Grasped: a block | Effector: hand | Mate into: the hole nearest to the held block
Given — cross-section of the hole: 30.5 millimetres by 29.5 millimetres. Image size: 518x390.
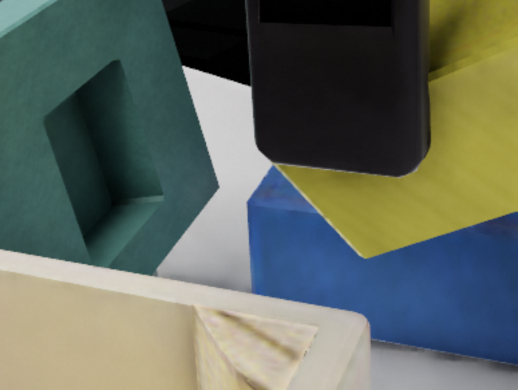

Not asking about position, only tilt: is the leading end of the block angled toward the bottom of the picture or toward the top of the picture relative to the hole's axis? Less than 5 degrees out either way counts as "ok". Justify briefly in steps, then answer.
Leading end at [313, 140]
20 mm back along its center line: [435, 90]
If it were straight, that would be at [448, 123]
The difference has a component of 34.3 px toward the top of the picture
At about 6.98 px/mm, that's 34.3 / 6.98 = 4.9 mm
Its back end leans asin(4.9 / 20) = 14° that way, so its leading end points toward the bottom of the picture
Answer: Down

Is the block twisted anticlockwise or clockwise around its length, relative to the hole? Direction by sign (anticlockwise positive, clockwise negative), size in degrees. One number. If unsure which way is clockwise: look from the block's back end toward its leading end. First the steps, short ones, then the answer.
Across its leading end, its midline runs from [261, 82] to [362, 194]
Matched to the hole, that would run from [268, 64] to [358, 215]
So it's rolled about 23° anticlockwise
Answer: 23

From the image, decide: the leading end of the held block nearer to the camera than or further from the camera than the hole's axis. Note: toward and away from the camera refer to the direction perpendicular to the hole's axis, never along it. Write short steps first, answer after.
Leading end at [313, 140], hole at [108, 162]
Gap along the axis ≈ 37.8 mm
Pushed straight in, it lands at [103, 166]
Its miss has a component of 5.2 px nearer to the camera
Scale that way ≈ 2.87 px/mm
Offset = 5.2 / 2.87 = 1.8 mm
Answer: Nearer

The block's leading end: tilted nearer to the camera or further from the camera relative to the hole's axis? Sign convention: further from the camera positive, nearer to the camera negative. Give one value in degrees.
5
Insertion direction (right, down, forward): [-0.81, 0.14, 0.57]
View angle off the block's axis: 66 degrees
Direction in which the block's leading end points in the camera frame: [-0.70, 0.38, 0.61]
